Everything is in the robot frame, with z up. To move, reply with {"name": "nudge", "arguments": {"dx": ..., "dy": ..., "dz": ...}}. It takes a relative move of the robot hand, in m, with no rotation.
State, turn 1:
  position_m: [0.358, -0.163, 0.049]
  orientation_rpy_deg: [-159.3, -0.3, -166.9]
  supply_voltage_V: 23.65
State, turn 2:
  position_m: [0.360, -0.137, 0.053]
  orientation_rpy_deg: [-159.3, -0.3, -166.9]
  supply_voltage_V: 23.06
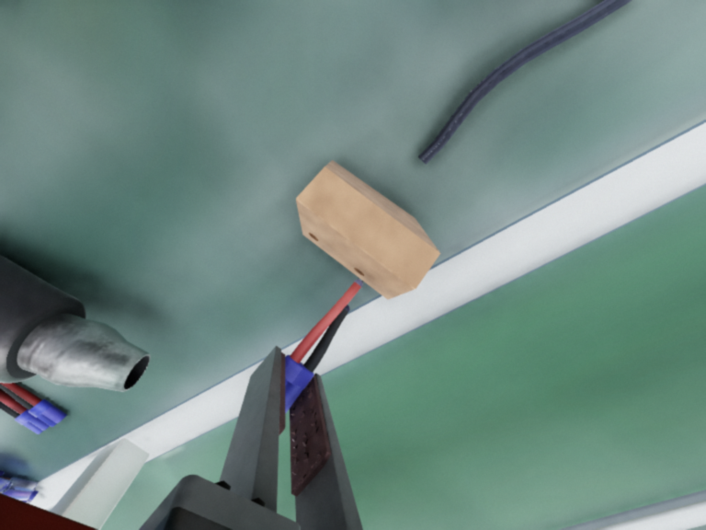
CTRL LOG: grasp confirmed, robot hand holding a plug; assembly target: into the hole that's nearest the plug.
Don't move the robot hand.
{"name": "nudge", "arguments": {"dx": 0.000, "dy": 0.000, "dz": 0.000}}
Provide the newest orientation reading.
[-159.3, -0.3, -166.9]
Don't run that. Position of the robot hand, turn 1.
[0.358, -0.163, 0.049]
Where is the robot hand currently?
[0.360, -0.137, 0.053]
